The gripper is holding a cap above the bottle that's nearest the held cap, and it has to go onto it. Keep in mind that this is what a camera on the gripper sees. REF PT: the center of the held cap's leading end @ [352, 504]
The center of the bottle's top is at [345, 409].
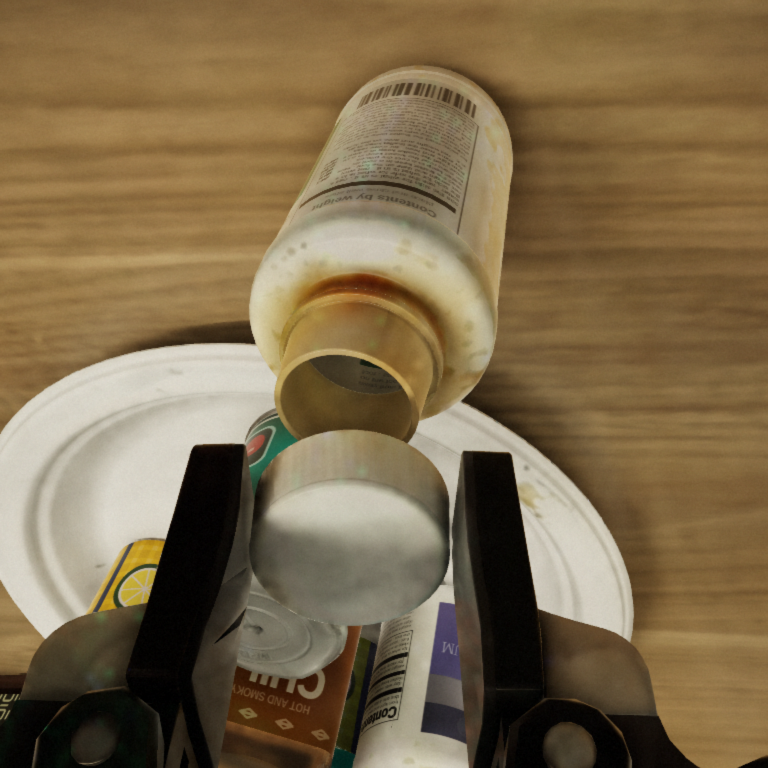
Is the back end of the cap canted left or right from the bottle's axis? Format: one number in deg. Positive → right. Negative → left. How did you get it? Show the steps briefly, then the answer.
Leading end at [352, 504]
10 mm back along its center line: [350, 553]
If it were straight, that would be at [338, 558]
The difference has a component of 10.2 px right
At about 7.43 px/mm, that's 10.2 / 7.43 = 1.4 mm
Its back end leans asin(1.4 / 10) = 8° that way, so its leading end points left
=> 8

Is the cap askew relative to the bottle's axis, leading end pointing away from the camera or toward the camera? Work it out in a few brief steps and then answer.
If it were straight, the cap would be seen about 48° from end-on
It's seen about 41° from end-on
Its back end leans 48 - 41 = 7° toward the camera, so its leading end points away from the camera
=> Away

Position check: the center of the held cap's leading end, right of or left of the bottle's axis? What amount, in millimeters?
Right, 4.9 mm

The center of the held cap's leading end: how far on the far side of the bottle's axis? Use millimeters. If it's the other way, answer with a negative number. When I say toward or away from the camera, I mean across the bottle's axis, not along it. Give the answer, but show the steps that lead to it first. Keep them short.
Leading end at [352, 504], bottle at [345, 409]
Gap along the axis ≈ 12.2 mm
Pushed straight on, it lands at [367, 447]
Its miss has a component of 31.1 px away from the camera
Scale that way ≈ 4.79 px/mm
Offset = 31.1 / 4.79 = 6.5 mm
=> 6.5

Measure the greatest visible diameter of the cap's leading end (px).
193 px

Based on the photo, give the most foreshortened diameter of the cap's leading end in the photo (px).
147 px

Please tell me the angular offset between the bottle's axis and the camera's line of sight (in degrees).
42 degrees

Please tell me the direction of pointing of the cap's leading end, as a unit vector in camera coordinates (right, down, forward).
[0.00, -0.54, 0.84]
